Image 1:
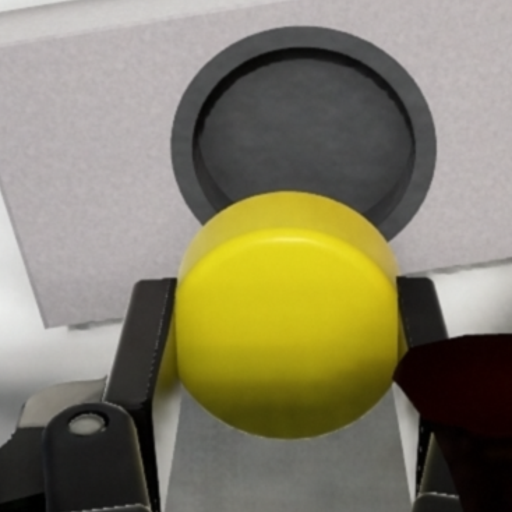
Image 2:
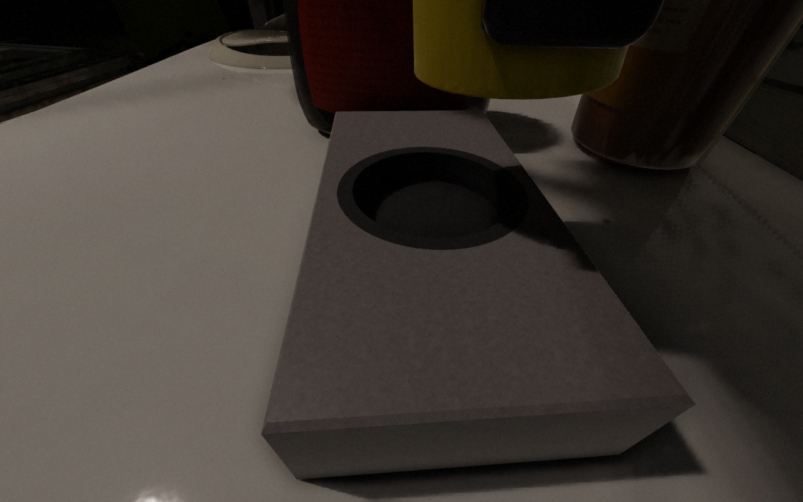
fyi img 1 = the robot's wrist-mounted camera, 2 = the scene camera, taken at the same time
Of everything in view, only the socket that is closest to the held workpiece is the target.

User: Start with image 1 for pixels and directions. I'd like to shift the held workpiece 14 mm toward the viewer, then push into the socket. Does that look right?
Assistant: No. Tilt the held workpiece's rear end 4° away from the viewer, pivoting on its leading end. Then make that move, and push it straight in.

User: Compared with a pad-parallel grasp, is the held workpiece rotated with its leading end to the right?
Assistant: yes
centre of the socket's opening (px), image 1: (304, 152)
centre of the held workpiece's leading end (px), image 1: (290, 295)
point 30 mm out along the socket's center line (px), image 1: (298, 223)
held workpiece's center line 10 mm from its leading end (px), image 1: (287, 322)
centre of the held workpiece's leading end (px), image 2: (509, 68)
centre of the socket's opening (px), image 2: (431, 187)
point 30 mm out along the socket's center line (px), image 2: (442, 65)
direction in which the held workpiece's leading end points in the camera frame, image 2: [0.05, 0.74, 0.68]
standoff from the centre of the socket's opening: 30 mm
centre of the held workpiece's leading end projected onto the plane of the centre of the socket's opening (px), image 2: (482, 194)
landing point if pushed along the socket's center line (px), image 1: (296, 216)
